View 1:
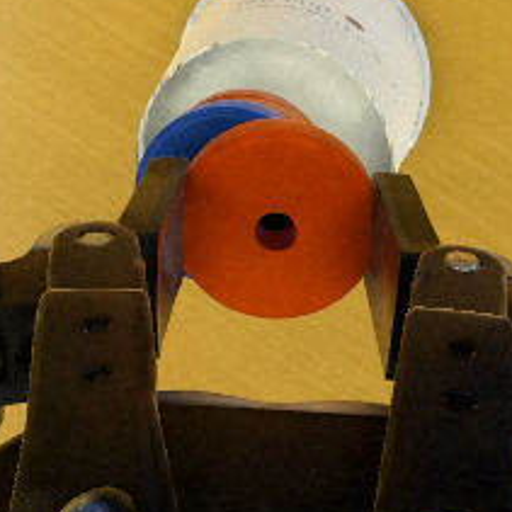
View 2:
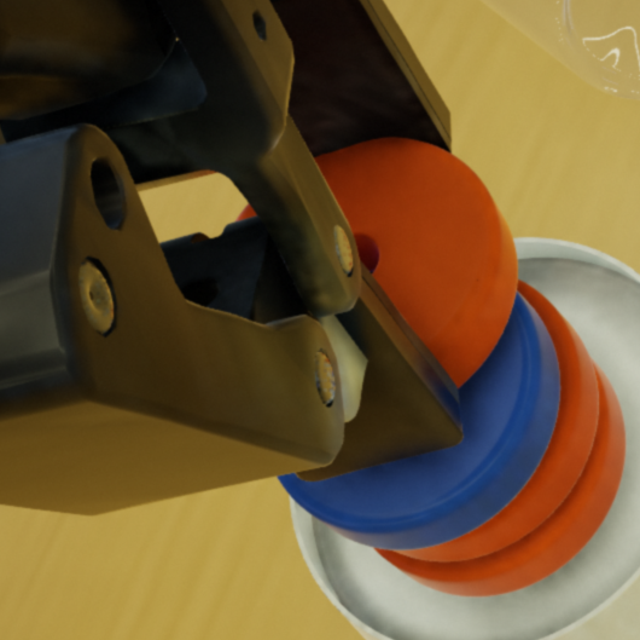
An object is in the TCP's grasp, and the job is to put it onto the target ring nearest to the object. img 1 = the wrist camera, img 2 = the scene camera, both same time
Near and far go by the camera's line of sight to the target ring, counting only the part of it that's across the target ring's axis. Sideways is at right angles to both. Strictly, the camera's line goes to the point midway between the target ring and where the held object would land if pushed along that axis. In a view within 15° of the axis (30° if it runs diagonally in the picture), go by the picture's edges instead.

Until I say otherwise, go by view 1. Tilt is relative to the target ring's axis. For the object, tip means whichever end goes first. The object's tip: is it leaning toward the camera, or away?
toward

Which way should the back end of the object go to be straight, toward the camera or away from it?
Toward the camera, by 2.3°.

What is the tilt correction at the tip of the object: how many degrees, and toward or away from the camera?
2.3° away from the camera

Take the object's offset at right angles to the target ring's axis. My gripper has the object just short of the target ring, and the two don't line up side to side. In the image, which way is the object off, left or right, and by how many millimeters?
Right, 9.4 mm

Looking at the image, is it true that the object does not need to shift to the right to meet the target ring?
Yes

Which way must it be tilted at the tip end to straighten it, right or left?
right

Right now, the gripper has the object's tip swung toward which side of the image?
Left

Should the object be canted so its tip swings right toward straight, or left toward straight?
Right
